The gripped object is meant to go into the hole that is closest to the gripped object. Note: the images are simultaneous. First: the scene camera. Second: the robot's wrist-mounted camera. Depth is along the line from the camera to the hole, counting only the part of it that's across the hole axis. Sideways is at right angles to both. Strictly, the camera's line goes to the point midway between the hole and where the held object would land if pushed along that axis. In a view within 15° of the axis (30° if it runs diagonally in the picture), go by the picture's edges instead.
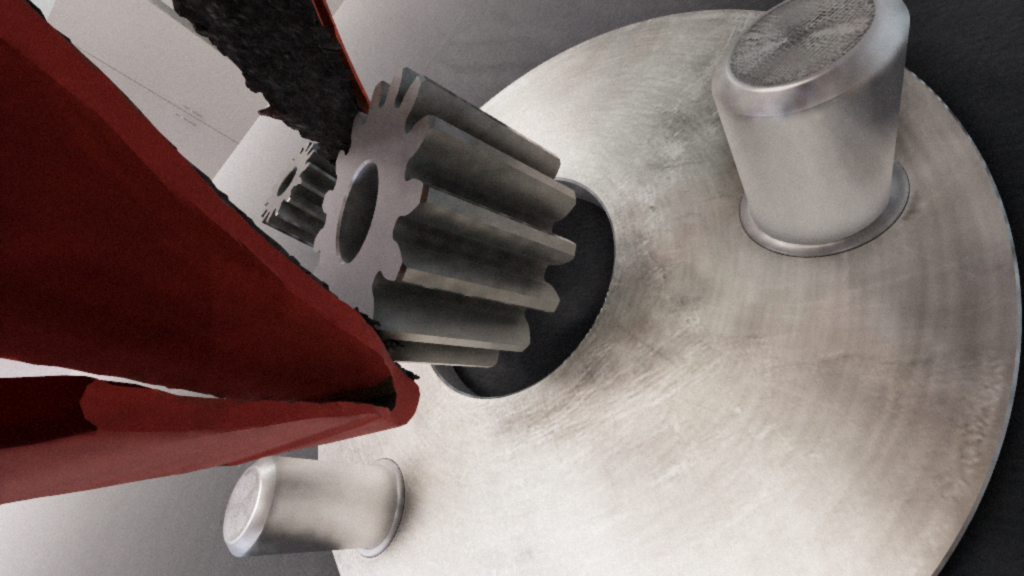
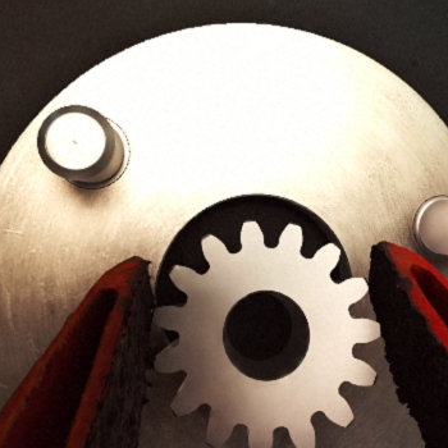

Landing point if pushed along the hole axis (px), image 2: [250, 314]
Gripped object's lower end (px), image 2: [258, 326]
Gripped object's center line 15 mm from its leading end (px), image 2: [262, 330]
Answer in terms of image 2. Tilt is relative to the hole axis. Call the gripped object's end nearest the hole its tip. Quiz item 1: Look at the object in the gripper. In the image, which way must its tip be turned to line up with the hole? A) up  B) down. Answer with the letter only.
A
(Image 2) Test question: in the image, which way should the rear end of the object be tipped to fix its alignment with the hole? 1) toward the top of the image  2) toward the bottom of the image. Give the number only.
2
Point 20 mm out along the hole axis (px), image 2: [276, 314]
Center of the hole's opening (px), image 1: [503, 277]
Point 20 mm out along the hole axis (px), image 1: [434, 231]
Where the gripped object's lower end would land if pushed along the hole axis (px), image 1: [522, 276]
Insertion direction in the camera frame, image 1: [0.61, 0.40, 0.69]
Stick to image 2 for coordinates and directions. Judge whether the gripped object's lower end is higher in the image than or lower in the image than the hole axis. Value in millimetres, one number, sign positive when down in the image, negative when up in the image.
4.9
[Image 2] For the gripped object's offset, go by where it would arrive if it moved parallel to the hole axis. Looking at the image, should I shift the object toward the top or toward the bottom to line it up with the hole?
Shift it toward the top of the image.
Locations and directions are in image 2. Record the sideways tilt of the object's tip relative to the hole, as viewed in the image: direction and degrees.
Right, 9°
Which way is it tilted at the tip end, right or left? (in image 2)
right
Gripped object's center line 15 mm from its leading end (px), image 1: [419, 231]
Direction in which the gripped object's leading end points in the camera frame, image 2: [-0.02, 0.20, 0.98]
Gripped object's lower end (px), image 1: [490, 253]
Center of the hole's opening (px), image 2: [257, 295]
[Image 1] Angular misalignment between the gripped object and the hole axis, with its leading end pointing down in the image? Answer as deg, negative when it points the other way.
-15
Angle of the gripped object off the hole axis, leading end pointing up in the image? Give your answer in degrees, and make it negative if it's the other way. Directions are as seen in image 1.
15
